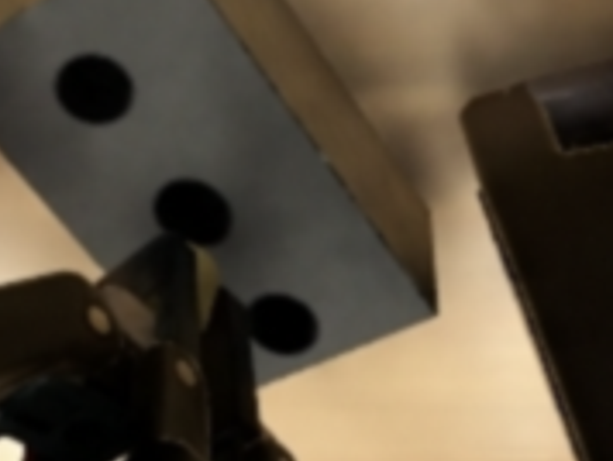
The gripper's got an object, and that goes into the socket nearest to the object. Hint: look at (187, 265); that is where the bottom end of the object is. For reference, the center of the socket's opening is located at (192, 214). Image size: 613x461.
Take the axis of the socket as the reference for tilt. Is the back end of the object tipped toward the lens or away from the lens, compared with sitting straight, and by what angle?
Away from the lens, 7.3°
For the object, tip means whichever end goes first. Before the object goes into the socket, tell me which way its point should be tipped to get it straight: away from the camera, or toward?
Away
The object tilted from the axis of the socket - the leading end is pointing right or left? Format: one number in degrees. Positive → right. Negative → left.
+5.5
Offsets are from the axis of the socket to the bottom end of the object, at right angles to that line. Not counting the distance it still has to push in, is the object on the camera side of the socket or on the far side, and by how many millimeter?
On the far side, 7.1 mm.
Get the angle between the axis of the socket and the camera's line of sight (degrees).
36.1
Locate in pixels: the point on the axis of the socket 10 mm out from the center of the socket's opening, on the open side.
(186, 246)
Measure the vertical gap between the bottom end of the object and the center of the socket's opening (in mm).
6.2
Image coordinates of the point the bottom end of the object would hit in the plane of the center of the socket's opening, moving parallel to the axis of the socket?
(191, 244)
